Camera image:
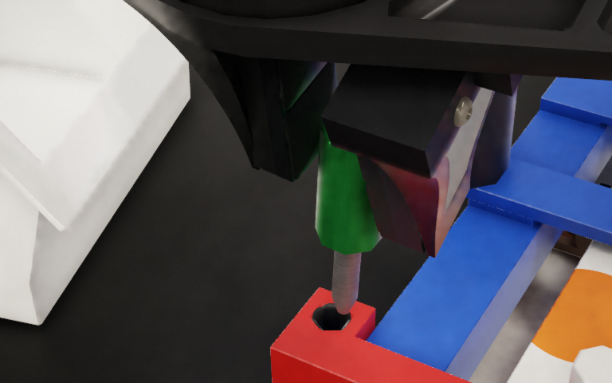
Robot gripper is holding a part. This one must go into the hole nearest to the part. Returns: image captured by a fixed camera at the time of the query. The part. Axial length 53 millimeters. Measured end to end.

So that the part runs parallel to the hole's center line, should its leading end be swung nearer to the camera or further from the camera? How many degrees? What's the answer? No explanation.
Nearer, 2°
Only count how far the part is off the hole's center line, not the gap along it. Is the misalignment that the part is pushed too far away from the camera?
No
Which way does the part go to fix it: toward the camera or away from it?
Away from the camera, 8 mm.
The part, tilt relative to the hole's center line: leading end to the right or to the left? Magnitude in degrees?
Left, 3°
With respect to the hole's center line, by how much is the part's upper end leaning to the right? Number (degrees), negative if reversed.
3
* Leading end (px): [343, 310]
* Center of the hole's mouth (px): [332, 316]
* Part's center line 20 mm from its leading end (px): [348, 247]
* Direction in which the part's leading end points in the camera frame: [-0.03, 0.76, 0.64]
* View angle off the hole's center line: 46°
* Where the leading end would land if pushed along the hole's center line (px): [343, 340]
